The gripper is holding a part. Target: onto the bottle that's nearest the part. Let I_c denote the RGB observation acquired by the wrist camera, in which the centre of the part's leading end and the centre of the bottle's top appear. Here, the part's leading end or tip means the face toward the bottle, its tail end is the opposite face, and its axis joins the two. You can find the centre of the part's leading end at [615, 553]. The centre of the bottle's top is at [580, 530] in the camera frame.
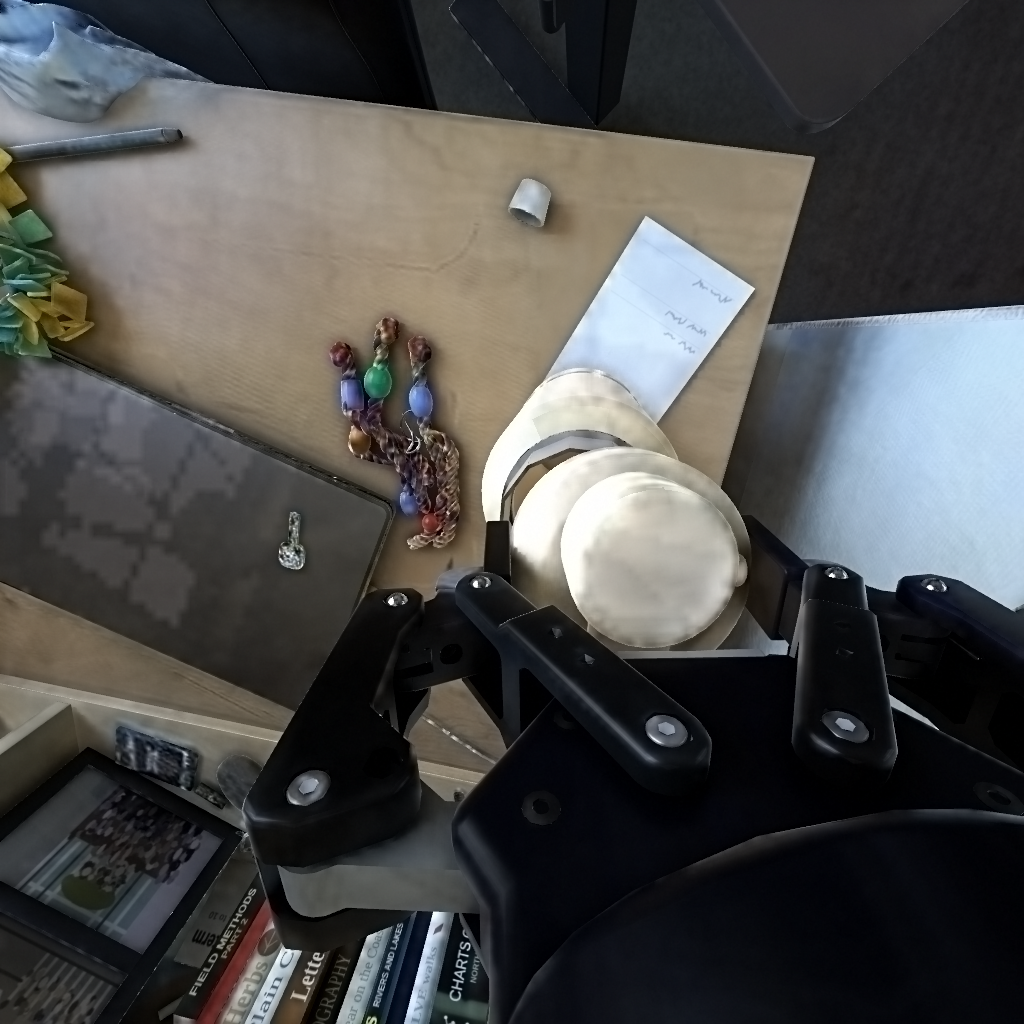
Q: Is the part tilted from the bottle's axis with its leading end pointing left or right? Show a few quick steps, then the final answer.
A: Leading end at [615, 553]
30 mm back along its center line: [635, 585]
If it were straight, that would be at [622, 595]
The difference has a component of 14.0 px right
At about 3.72 px/mm, that's 14.0 / 3.72 = 3.8 mm
Its tail end leans asin(3.8 / 30) = 7° that way, so its leading end points left
Final answer: left
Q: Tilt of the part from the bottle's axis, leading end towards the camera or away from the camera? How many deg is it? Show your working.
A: Leading end at [615, 553]
30 mm back along its center line: [635, 585]
If it were straight, that would be at [622, 595]
The difference has a component of 8.7 px towards the camera
At about 3.29 px/mm, that's 8.7 / 3.29 = 2.6 mm
Its tail end leans asin(2.6 / 30) = 5° that way, so its leading end points away from the camera
Final answer: 5 degrees away
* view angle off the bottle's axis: 20 degrees
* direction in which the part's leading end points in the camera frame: [0.01, -0.22, 0.98]
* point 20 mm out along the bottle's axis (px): [580, 551]
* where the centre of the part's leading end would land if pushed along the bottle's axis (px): [610, 528]
